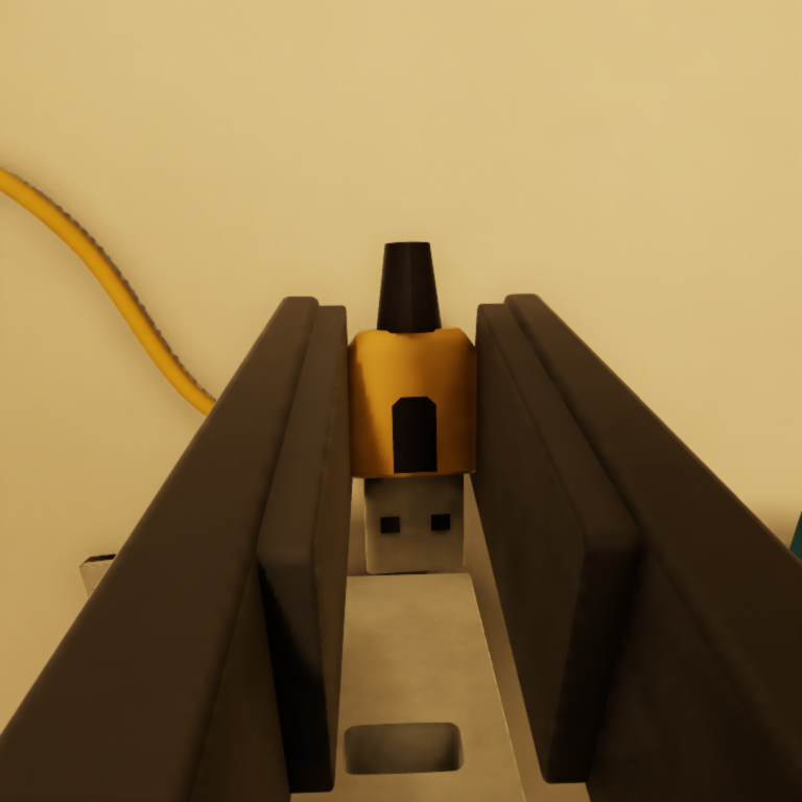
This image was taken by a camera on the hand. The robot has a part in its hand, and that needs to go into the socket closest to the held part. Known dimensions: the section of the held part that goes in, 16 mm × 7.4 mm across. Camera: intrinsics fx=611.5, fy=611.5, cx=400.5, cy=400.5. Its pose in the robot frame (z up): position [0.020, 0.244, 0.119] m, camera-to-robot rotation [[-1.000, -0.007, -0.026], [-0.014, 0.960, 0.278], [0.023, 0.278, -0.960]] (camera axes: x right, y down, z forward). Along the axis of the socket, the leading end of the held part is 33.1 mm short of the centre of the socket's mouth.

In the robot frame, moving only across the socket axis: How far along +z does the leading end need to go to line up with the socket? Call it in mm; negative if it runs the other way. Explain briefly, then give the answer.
Move right ≈ -2.0 mm, along [-1.00, -0.03, 0.02]
Move farther from the camera ≈ 4.4 mm, along [-0.02, 0.00, -1.00]
z: -2.0 × 0.02 + 4.4 × -1.0 = -4.4 mm
So: -4.4
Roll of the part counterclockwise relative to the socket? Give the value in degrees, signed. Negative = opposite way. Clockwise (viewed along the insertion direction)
3
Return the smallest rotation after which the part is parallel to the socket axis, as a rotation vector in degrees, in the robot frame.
[-6, 0, 0]
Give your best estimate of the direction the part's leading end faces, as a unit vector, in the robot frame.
[-0.04, 0.99, 0.11]
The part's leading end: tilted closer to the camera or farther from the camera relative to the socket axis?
closer
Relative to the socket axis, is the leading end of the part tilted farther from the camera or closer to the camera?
closer
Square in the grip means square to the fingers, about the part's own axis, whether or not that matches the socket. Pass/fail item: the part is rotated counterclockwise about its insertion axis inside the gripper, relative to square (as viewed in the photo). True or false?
True
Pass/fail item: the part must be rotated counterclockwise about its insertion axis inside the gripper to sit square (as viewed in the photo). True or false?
False
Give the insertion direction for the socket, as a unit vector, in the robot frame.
[-0.03, 1.00, 0.00]
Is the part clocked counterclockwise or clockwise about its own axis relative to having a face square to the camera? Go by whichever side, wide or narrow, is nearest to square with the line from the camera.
counterclockwise
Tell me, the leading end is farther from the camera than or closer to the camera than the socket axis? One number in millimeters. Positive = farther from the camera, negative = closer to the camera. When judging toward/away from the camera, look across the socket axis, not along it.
-4.4
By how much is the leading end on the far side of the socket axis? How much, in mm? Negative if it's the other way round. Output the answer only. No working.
-4.4
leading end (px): (414, 564)
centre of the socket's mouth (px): (402, 747)
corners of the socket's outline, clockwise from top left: (344, 725), (458, 721), (466, 771), (340, 775)
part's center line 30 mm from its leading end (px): (409, 323)
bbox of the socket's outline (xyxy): [340, 721, 466, 775]
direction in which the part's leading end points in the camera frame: [0.03, 0.99, 0.17]
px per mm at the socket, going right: 6.8
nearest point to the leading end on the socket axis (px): (398, 546)
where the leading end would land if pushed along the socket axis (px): (417, 772)
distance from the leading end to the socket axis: 4.9 mm
